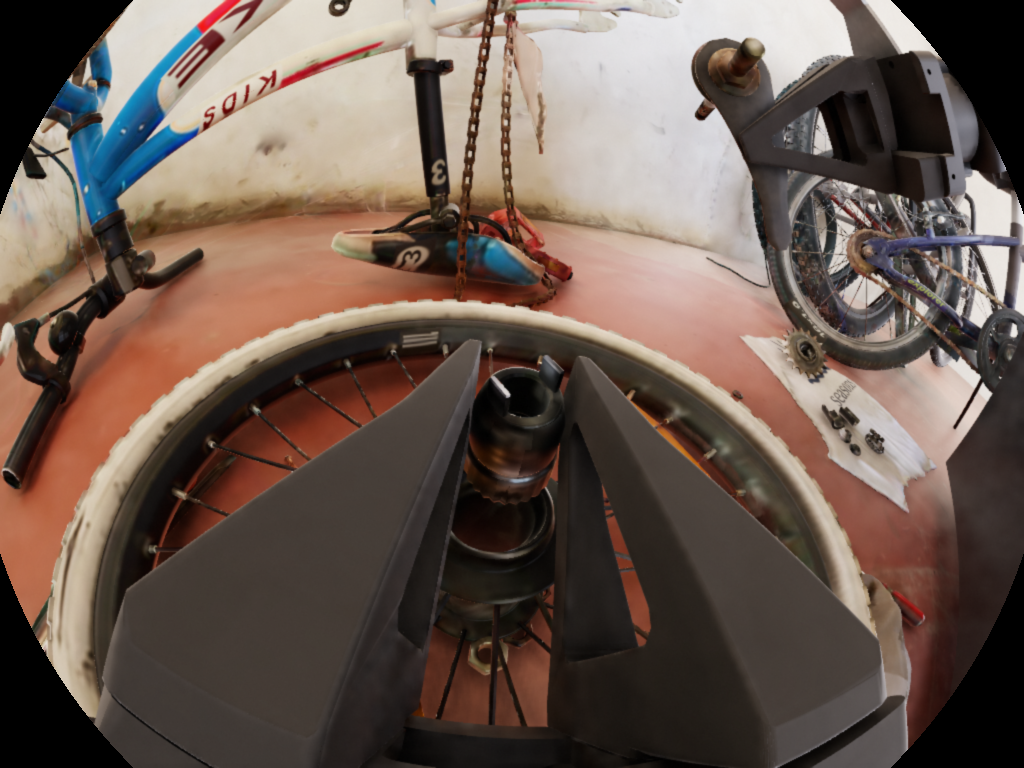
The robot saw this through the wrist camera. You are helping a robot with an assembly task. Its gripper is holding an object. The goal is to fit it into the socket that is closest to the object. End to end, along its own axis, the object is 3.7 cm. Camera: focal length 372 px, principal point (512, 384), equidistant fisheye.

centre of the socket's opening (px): (493, 502)
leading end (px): (506, 469)
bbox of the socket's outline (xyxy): [437, 461, 548, 551]
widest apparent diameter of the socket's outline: 111 px
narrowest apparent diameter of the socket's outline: 89 px
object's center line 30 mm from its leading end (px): (522, 397)
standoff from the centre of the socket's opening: 16.7 mm
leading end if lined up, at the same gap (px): (500, 468)
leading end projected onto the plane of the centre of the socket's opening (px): (498, 504)

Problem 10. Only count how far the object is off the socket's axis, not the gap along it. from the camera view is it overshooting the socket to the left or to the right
to the right

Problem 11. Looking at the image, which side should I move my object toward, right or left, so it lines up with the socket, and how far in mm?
Left, 1.7 mm

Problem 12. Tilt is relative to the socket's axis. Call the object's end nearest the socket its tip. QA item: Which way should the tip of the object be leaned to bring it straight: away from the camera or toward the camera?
The tip should be leaned 9.9° toward the camera.

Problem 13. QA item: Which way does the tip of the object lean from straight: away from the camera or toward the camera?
The tip leans 9.9° away from the camera.
